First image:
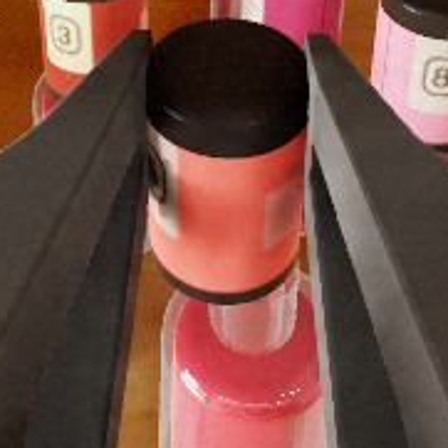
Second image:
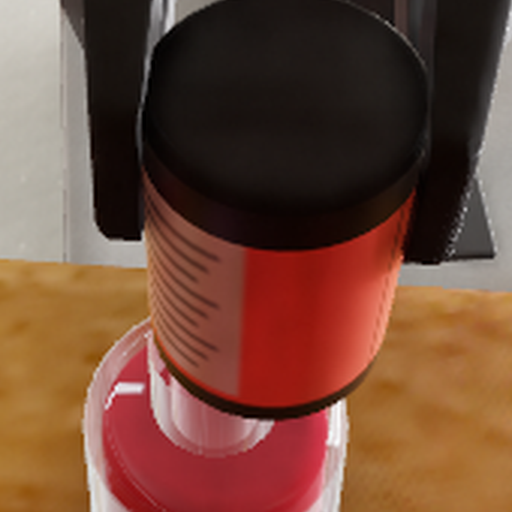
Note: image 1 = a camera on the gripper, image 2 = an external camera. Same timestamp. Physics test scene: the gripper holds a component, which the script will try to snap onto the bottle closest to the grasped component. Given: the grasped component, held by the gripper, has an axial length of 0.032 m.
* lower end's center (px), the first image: (223, 238)
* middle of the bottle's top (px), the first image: (254, 263)
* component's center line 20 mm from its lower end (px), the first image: (226, 133)
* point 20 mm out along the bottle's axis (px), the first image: (260, 161)
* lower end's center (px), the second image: (267, 316)
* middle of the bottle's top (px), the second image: (215, 342)
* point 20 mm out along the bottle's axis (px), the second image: (217, 221)
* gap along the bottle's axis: 5.1 mm
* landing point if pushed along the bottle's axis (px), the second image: (265, 344)
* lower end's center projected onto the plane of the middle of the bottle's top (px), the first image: (223, 263)

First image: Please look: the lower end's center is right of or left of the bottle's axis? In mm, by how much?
left, 4.7 mm

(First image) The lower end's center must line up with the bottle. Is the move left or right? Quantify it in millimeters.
right, 4.7 mm

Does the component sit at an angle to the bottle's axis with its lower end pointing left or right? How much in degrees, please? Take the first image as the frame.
right, 0.3°
